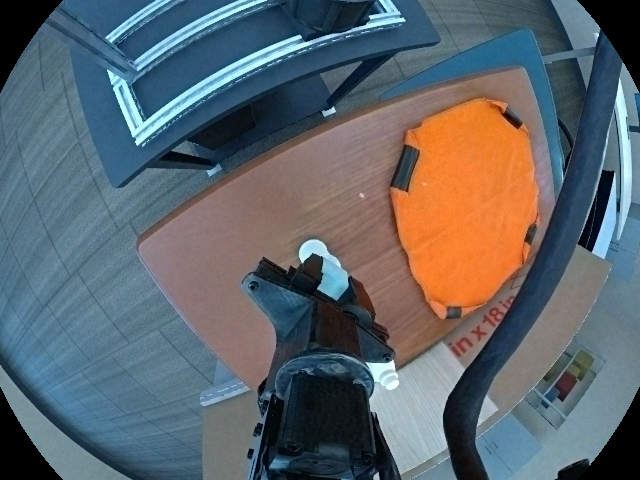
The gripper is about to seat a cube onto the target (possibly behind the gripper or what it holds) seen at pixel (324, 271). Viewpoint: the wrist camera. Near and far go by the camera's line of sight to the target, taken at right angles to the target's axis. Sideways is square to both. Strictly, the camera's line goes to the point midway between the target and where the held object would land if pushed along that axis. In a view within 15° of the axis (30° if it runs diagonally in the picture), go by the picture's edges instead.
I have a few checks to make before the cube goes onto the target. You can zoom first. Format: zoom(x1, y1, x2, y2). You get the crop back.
zoom(280, 220, 380, 320)
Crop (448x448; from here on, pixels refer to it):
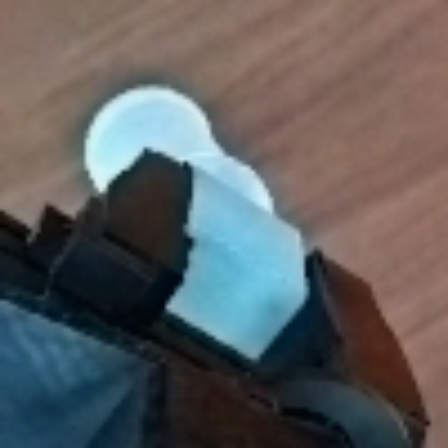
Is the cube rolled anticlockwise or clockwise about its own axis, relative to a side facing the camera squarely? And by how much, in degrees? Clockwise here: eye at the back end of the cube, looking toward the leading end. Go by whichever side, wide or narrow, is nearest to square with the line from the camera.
clockwise, 30.9°
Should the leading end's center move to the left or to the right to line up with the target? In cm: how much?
right, 0.01 cm
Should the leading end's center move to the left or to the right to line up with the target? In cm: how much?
right, 0.01 cm
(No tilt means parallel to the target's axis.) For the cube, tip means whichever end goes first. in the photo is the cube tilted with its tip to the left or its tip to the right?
right
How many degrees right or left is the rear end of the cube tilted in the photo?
14.9° left.
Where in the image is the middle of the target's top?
(199, 231)
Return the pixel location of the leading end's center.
(207, 246)
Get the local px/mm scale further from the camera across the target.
4.8
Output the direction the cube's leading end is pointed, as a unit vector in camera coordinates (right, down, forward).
[0.06, -0.31, 0.95]
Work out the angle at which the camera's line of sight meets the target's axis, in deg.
26.8°
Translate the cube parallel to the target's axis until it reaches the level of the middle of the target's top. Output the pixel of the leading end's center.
(199, 232)
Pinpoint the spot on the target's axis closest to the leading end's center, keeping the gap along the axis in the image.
(207, 245)
